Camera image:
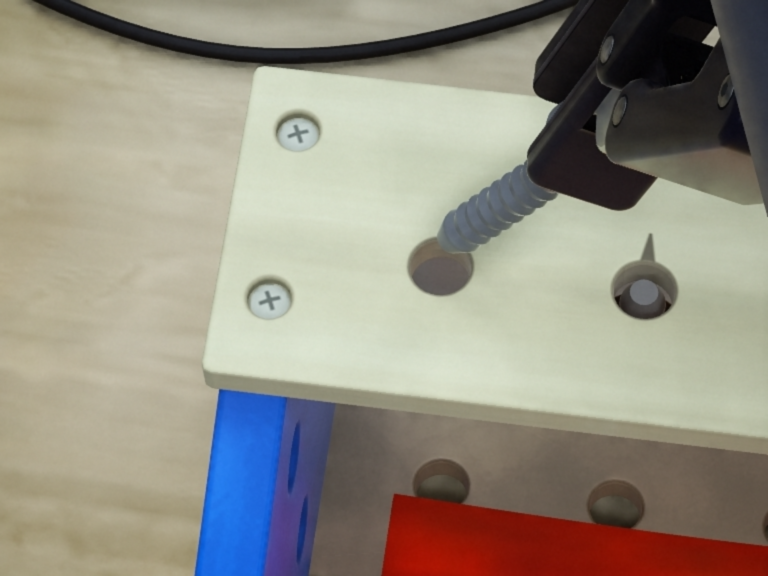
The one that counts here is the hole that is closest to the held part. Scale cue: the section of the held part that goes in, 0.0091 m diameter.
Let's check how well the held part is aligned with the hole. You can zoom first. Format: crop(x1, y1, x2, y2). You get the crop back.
crop(290, 140, 540, 390)
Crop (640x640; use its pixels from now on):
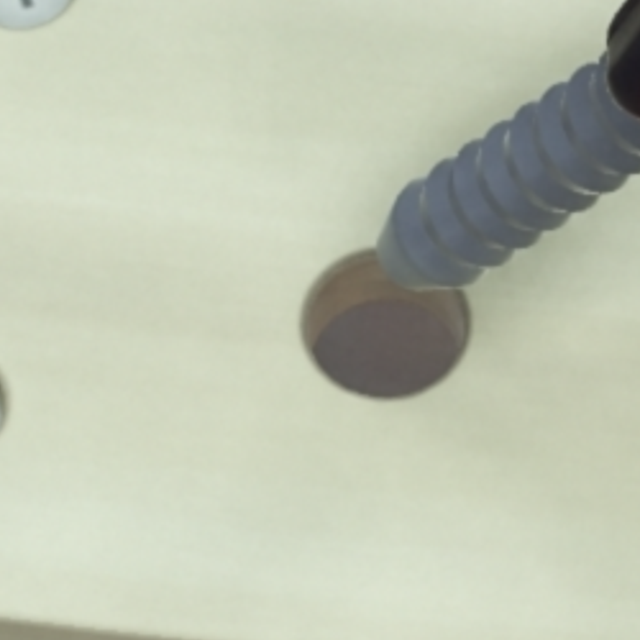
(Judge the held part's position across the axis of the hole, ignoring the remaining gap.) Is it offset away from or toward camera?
Away
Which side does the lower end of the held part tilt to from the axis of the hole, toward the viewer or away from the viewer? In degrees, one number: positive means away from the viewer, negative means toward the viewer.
-3.7
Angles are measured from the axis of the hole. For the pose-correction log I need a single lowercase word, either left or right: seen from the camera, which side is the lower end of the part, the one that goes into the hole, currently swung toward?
left
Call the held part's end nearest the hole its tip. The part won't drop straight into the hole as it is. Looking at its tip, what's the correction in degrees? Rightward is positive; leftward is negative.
+37.6°
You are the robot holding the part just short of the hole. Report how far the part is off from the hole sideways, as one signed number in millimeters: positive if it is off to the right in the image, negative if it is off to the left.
+1.5 mm
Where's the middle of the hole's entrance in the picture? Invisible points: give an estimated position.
(385, 322)
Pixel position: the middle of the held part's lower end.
(405, 256)
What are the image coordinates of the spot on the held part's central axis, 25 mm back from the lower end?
(611, 120)
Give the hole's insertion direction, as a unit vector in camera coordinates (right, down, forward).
[0.02, 0.44, 0.90]
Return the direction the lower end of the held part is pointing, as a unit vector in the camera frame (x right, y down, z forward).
[-0.60, 0.39, 0.70]
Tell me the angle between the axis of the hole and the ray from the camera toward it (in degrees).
26.3 deg
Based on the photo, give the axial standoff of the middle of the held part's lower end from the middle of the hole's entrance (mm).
6.6 mm
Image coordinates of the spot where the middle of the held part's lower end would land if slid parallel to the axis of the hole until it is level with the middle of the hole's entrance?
(405, 295)
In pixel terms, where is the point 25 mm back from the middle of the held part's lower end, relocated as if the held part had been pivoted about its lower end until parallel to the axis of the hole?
(405, 103)
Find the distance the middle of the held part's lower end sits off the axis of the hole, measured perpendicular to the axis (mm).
2.8 mm
